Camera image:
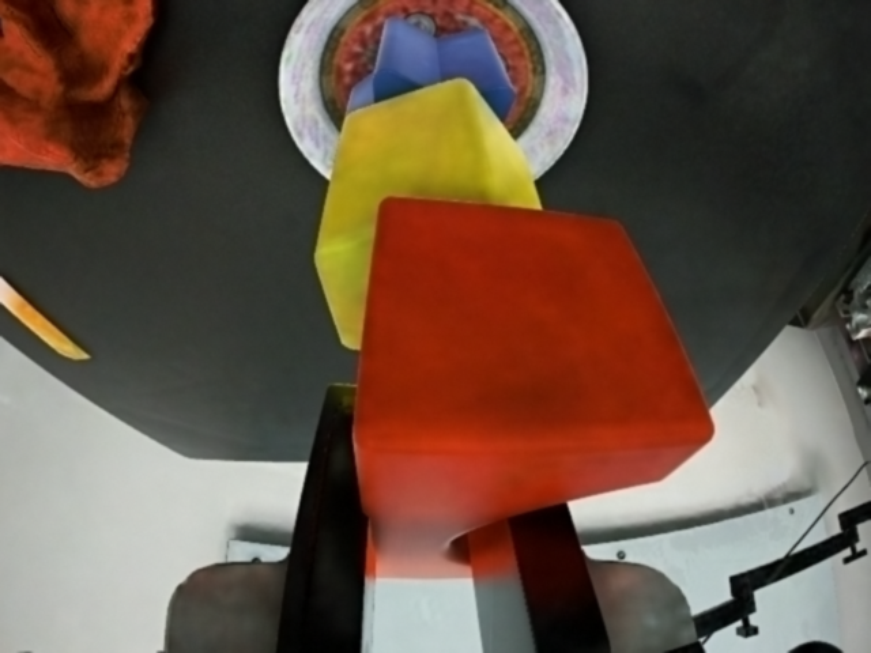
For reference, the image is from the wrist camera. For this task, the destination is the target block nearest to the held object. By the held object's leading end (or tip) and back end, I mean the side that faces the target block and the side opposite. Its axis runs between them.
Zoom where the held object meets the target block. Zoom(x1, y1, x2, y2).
zoom(170, 60, 700, 590)
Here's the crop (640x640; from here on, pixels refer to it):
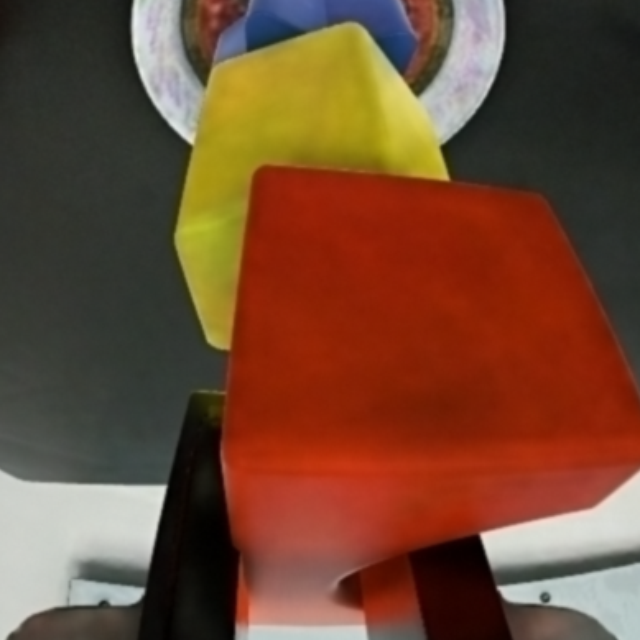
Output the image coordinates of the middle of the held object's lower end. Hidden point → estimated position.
(359, 365)
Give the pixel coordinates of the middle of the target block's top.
(326, 297)
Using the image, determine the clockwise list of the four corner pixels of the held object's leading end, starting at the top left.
(253, 157), (547, 190), (409, 465), (249, 461)
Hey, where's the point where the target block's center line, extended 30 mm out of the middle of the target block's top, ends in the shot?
(333, 529)
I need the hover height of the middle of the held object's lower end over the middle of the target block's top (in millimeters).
7.0 mm
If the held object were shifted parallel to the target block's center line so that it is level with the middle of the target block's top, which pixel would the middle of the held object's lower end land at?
(356, 321)
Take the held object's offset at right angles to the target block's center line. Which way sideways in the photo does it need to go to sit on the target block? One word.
left
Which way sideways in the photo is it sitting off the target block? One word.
right
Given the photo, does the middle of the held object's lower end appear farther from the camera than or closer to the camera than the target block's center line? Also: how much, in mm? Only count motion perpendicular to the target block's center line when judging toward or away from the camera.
Farther, 6.1 mm
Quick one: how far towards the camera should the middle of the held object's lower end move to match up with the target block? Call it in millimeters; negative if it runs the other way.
6.1
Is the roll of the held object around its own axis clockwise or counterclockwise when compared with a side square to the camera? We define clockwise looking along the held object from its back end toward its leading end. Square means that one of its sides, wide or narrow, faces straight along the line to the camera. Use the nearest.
Clockwise
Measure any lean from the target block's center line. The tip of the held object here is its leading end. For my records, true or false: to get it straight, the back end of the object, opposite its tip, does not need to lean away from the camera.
False
